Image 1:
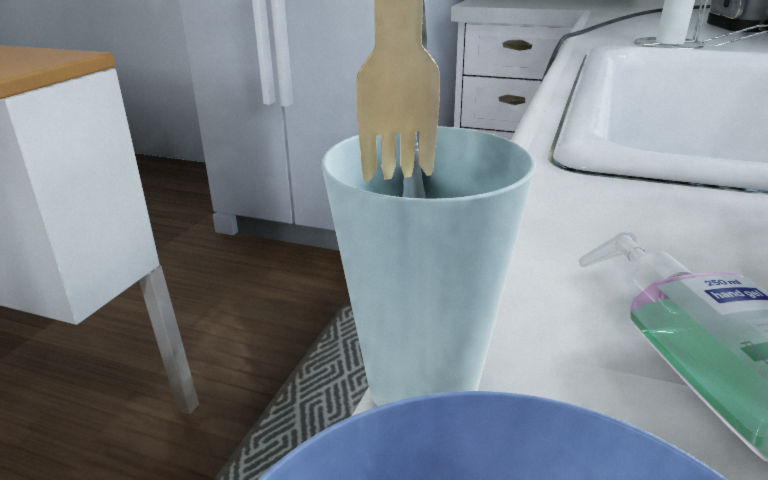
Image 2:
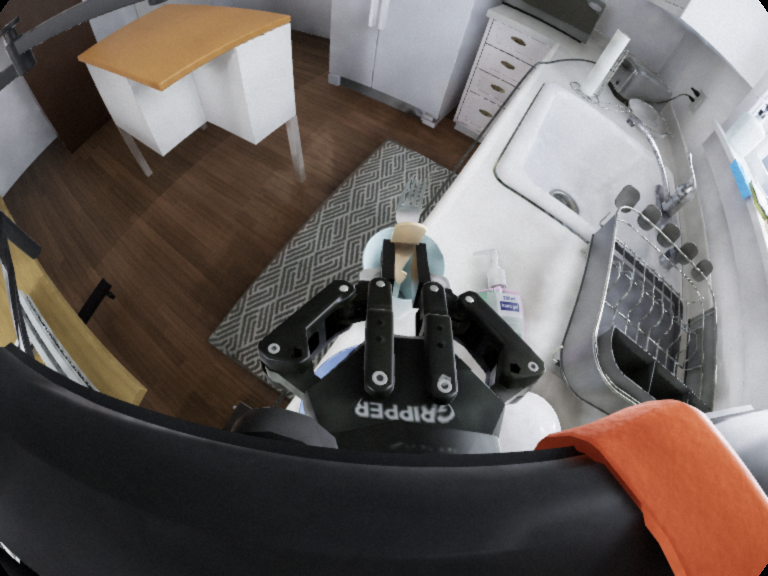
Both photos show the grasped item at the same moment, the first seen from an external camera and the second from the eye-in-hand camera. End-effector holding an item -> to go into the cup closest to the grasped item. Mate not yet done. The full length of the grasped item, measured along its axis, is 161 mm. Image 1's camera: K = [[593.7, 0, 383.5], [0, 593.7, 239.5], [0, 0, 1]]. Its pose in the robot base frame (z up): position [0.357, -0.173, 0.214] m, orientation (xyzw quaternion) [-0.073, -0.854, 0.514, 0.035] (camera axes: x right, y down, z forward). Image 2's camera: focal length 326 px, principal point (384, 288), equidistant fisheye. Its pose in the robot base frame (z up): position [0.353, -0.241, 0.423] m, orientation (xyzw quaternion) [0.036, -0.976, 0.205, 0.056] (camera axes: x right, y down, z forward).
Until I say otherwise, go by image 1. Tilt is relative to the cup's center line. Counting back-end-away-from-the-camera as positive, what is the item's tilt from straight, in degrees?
-14 degrees
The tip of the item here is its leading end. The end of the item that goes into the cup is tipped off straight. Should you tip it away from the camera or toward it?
toward
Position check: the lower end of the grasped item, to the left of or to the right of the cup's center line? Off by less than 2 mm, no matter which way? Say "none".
left
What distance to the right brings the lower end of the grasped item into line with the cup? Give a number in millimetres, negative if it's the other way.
11.7
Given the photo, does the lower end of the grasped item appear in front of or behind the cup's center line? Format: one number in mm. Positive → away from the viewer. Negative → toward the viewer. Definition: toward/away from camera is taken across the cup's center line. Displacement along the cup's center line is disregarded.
-30.2
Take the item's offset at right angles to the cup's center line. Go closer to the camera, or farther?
Farther.
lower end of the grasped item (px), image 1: (397, 177)
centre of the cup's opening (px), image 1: (427, 157)
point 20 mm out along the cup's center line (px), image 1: (428, 110)
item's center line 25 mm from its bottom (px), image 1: (398, 119)
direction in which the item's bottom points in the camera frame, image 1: [0.01, 0.74, 0.67]
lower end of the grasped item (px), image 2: (387, 281)
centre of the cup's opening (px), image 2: (404, 261)
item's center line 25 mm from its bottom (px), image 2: (389, 276)
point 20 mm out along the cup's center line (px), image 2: (408, 251)
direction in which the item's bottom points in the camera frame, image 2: [-0.07, 0.17, 0.98]
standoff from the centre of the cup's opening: 2.9 mm
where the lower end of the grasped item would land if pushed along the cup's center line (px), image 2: (386, 282)
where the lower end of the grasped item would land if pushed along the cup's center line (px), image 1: (397, 184)
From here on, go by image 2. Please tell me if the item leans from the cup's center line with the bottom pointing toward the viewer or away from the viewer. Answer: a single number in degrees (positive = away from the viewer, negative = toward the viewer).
14
